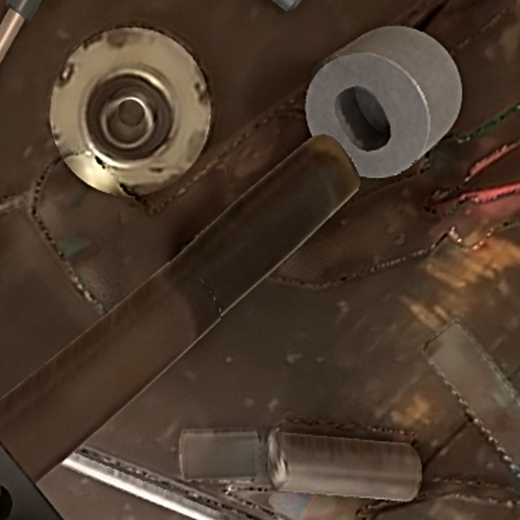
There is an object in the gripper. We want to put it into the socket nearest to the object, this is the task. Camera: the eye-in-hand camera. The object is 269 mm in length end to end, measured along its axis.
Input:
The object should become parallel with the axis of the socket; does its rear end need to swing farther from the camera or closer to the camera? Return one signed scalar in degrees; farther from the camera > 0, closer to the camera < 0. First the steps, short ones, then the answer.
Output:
Leading end at (339, 159)
50 mm back along its center line: (228, 256)
If it were straight, that would be at (233, 250)
The difference has a component of 7.9 px farther from the camera
At about 1.99 px/mm, that's 7.9 / 1.99 = 4.0 mm
Its rear end leans asin(4.0 / 50) = 5° that way, so its leading end points closer to the camera
So: -5
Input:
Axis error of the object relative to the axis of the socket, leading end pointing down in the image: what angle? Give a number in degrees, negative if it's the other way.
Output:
0
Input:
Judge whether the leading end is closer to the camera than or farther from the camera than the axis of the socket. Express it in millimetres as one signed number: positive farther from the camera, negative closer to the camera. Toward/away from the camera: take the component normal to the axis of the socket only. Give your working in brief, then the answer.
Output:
Leading end at (339, 159), socket at (362, 119)
Gap along the axis ≈ 22.8 mm
Pushed straight in, it lands at (380, 123)
Its miss has a component of 11.7 px closer to the camera
Scale that way ≈ 2.69 px/mm
Offset = 11.7 / 2.69 = 4.3 mm
So: -4.3
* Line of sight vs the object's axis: 49°
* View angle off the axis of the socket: 41°
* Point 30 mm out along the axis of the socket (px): (306, 166)
